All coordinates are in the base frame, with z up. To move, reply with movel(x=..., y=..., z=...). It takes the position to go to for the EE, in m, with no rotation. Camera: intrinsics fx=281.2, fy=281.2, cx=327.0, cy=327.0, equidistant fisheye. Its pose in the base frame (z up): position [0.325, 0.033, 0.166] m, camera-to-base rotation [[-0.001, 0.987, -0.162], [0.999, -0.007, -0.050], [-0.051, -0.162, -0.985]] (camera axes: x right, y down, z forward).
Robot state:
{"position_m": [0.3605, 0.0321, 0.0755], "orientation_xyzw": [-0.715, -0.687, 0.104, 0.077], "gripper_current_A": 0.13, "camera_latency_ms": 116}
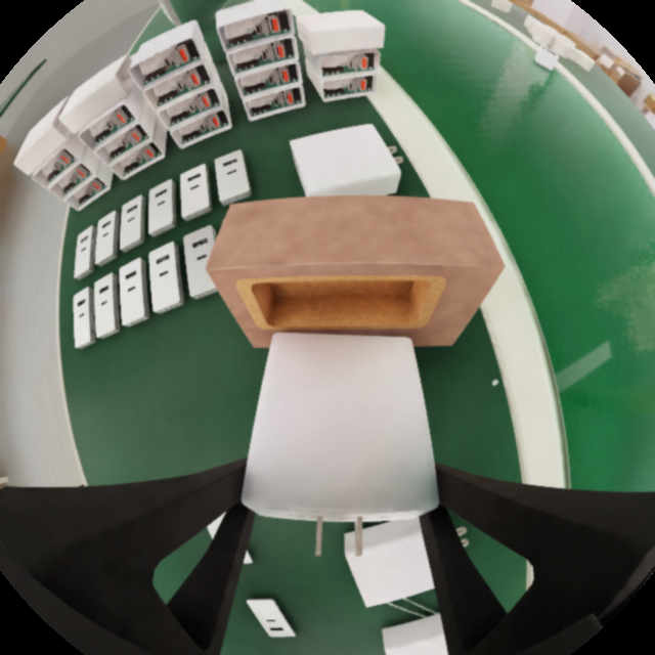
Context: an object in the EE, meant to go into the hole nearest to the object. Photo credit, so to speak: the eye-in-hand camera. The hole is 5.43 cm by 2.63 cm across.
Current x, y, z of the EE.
[0.3605, 0.0321, 0.0755]
